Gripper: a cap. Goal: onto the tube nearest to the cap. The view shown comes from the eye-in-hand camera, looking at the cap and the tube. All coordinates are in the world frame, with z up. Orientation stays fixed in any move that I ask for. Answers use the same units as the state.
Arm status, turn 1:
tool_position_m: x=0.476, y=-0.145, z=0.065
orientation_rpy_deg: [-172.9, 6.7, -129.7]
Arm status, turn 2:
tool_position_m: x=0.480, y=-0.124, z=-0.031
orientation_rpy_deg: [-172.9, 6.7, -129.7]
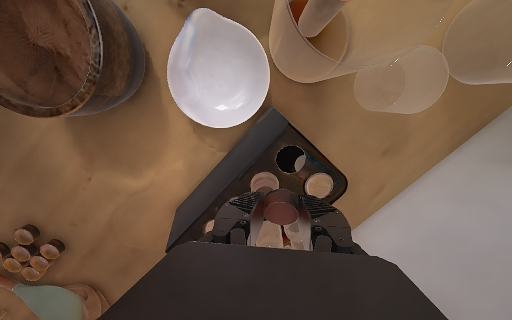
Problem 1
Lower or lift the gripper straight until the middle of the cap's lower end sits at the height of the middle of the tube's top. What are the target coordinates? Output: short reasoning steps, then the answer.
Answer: Now at x=0.480, y=-0.124, z=-0.031
Move by x=0.000, y=0.000, z=-0.015
x: 0.480 + 0.000 = 0.480
y: -0.124 + 0.000 = -0.124
z: -0.031 - 0.015 = -0.046
So: x=0.480, y=-0.124, z=-0.046
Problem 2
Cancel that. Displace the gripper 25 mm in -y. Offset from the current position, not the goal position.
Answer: x=0.000, y=-0.025, z=0.000
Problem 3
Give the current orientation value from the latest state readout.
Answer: [-172.9, 6.7, -129.7]
